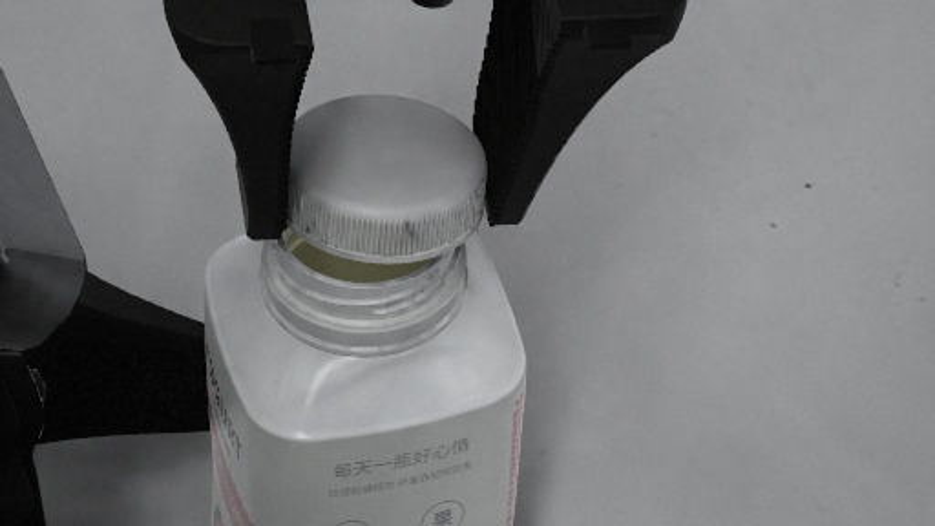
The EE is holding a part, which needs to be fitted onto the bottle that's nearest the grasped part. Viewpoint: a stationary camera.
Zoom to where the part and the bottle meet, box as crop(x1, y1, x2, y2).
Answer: crop(220, 20, 580, 380)
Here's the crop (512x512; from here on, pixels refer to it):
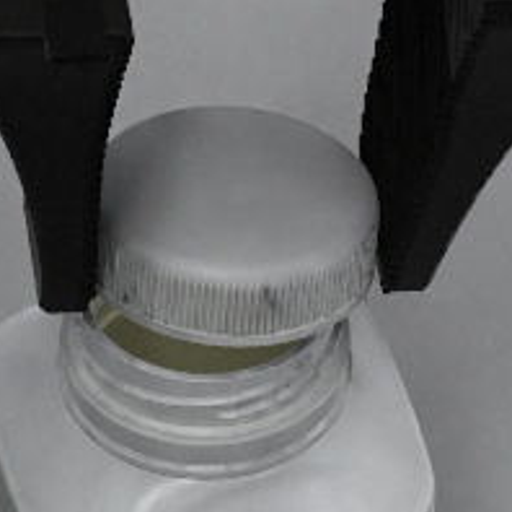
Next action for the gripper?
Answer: Tilt the part's back end 3° left and 9° to the near side, pivoting on its leading end. Move the part 3 mm left. Then guide it straight on.
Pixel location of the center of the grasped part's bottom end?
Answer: [227, 255]
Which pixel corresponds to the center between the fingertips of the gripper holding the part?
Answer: [225, 240]
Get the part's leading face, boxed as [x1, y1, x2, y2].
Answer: [78, 167, 375, 347]
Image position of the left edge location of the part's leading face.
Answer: [78, 246]
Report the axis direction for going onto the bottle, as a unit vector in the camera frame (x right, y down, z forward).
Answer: [-0.03, 0.68, 0.73]
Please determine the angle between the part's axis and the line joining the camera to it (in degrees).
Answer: 53°
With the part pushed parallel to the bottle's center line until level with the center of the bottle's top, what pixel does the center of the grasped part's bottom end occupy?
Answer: [226, 285]
